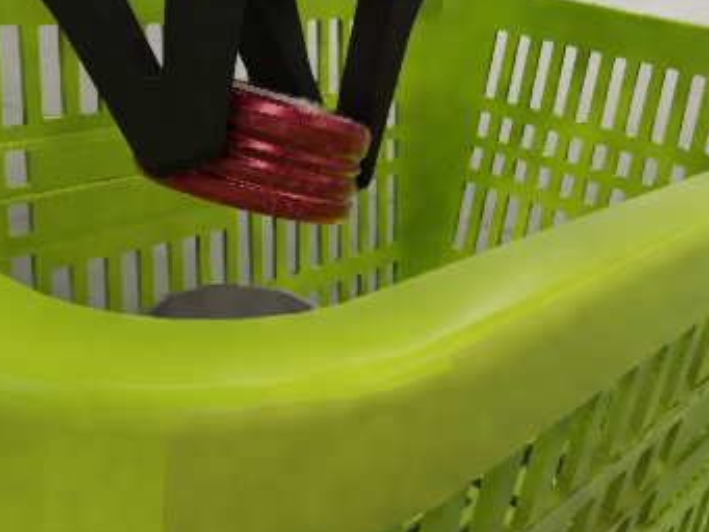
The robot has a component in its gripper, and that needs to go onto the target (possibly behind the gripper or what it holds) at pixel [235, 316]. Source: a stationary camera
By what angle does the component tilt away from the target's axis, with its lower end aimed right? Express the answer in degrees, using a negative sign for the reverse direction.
-11
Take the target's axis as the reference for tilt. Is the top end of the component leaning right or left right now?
Right
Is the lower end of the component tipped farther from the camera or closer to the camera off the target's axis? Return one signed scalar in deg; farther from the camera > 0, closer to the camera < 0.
-10
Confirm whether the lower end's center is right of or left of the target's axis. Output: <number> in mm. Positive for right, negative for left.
-0.2
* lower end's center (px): [242, 197]
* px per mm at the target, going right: 5.6
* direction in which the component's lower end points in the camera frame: [-0.27, 0.96, 0.01]
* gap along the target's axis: 23.3 mm
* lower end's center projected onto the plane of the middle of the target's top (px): [234, 315]
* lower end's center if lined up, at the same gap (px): [243, 197]
